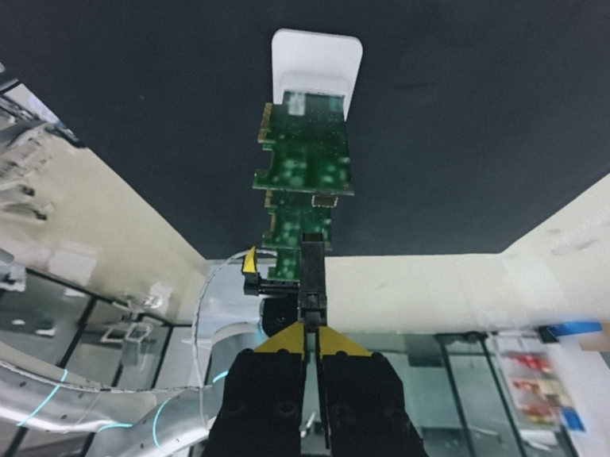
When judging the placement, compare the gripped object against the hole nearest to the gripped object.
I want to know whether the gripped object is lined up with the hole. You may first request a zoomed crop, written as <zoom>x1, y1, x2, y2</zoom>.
<zoom>250, 150, 430, 330</zoom>
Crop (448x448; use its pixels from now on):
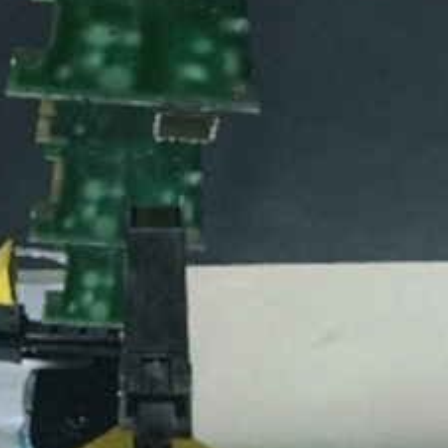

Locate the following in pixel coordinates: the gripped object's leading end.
[156, 204]

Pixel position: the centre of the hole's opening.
[185, 127]

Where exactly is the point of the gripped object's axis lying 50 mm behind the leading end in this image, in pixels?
[156, 412]

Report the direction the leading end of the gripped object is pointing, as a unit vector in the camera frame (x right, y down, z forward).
[0.02, -0.79, 0.61]

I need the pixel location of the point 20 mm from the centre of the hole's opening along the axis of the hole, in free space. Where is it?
[187, 192]

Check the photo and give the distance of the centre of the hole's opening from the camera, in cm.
14.9 cm

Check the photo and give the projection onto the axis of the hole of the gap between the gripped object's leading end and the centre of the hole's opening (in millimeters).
19.9 mm

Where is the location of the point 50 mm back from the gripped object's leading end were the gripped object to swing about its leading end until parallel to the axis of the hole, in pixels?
[154, 416]

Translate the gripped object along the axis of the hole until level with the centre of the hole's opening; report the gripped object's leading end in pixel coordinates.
[156, 140]

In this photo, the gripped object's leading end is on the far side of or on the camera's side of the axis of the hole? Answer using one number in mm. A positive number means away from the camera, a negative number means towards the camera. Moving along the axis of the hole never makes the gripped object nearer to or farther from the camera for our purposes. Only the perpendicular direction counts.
+5.2

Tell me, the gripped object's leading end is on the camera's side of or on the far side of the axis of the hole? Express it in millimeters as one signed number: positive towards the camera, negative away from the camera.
-5.2

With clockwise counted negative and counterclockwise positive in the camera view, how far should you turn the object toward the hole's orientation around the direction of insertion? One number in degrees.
-7°

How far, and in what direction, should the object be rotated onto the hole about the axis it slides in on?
7 degrees clockwise

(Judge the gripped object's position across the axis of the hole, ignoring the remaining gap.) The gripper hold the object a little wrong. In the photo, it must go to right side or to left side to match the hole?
Right side

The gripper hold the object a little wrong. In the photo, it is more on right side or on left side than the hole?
Left side

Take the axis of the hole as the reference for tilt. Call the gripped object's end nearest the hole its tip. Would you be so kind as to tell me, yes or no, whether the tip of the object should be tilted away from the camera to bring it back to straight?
No

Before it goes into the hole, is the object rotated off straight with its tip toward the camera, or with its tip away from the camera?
It's rotated with its tip away from the camera.
